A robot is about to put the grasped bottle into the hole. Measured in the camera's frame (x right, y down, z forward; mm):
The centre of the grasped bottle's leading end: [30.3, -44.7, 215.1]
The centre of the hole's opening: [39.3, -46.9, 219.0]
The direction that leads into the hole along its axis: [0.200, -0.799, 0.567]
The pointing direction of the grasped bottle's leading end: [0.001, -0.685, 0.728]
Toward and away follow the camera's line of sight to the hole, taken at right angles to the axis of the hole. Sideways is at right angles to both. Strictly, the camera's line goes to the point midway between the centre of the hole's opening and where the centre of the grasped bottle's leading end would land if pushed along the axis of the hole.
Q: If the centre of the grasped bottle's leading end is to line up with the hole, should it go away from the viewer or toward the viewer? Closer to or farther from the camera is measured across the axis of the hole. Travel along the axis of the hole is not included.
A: away
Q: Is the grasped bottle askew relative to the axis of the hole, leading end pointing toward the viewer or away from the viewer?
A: away
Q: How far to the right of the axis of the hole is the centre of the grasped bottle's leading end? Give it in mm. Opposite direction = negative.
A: -8
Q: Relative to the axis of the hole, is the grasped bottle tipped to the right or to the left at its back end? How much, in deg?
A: right, 11°
